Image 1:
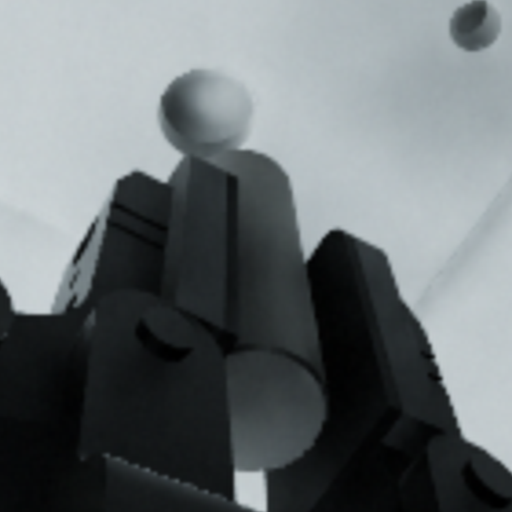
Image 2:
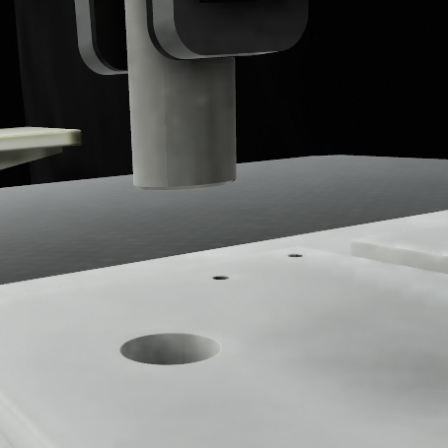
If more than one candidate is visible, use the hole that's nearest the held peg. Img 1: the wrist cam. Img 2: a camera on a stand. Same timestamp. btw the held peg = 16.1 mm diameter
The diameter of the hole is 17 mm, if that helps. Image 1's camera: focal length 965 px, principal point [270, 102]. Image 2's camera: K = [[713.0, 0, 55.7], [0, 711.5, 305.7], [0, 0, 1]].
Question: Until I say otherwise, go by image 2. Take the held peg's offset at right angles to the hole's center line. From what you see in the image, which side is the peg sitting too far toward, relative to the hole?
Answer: The right
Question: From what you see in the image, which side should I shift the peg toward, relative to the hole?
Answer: The left
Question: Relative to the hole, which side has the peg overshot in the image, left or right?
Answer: Right
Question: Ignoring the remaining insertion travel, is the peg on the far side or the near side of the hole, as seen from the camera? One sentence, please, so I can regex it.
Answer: It is on the near side.
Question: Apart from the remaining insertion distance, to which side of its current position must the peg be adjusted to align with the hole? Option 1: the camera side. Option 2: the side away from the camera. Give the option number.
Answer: 2
